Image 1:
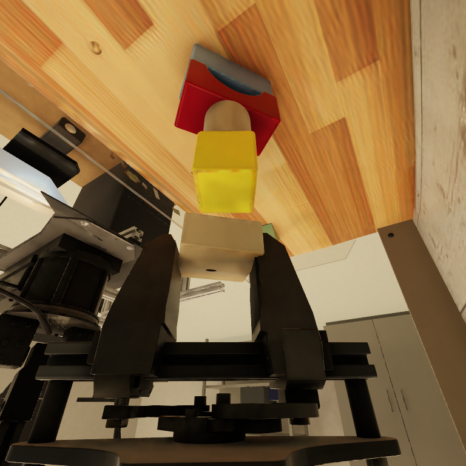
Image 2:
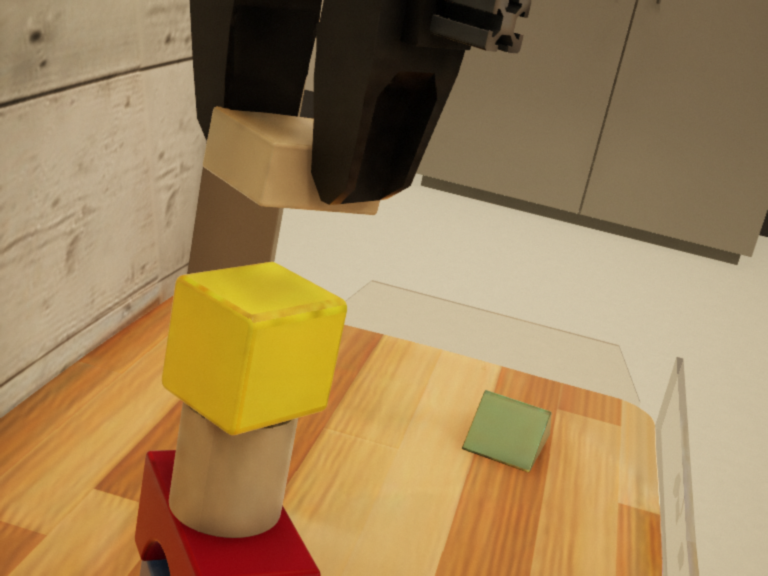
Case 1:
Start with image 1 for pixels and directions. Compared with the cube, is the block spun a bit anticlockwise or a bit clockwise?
clockwise
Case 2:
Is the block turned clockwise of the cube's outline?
Yes.
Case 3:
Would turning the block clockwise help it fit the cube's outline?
No.
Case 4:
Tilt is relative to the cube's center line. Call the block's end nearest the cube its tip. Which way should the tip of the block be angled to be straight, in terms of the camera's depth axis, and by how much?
Away from the camera, 4°
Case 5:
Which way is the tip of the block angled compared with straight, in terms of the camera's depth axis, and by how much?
Toward the camera, 4°
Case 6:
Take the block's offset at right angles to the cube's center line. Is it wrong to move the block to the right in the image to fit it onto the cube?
No
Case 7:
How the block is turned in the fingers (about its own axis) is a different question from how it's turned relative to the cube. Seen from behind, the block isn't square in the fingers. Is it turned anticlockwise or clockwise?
clockwise
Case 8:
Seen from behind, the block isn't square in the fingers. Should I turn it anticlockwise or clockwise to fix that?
anticlockwise
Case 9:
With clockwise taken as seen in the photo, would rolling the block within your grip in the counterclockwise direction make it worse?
No
